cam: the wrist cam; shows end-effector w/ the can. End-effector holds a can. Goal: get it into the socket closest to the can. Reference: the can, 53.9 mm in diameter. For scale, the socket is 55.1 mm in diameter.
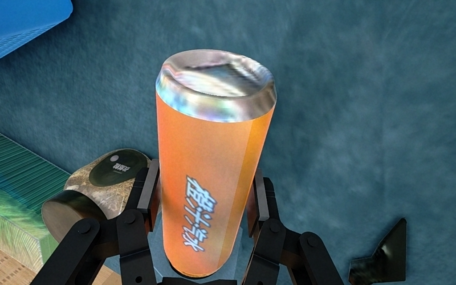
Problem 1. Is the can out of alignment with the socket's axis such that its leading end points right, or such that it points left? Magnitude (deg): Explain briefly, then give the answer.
Leading end at x=198, y=245
50 mm back along its center line: x=202, y=208
If it were straight, that would be at x=199, y=230
The difference has a component of 2.3 px right
At about 1.52 px/mm, that's 2.3 / 1.52 = 1.5 mm
Its back end leans asin(1.5 / 50) = 2° that way, so its leading end points left
=> left, 2°

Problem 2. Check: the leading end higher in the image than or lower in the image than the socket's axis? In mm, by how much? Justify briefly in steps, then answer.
Leading end at x=198, y=245, socket at x=197, y=243
Gap along the axis ≈ 13.5 mm
Pushed straight in, it lands at x=198, y=247
Its miss has a component of 4.6 px toward the bottom of the picture
Scale that way ≈ 1.25 px/mm
Offset = 4.6 / 1.25 = 3.7 mm
=> lower, 3.7 mm

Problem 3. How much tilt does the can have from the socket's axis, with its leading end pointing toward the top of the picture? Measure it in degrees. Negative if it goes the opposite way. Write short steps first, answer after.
Leading end at x=198, y=245
50 mm back along its center line: x=202, y=208
If it were straight, that would be at x=199, y=230
The difference has a component of 23.9 px toward the top of the picture
At about 1.53 px/mm, that's 23.9 / 1.53 = 15.6 mm
Its back end leans asin(15.6 / 50) = 18° that way, so its leading end points toward the bottom of the picture
=> -18
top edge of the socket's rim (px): x=199, y=211
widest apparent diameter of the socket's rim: 69 px
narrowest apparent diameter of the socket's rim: 64 px
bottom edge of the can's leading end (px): x=196, y=277
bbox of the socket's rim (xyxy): [164, 211, 229, 279]
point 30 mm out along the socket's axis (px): x=197, y=235
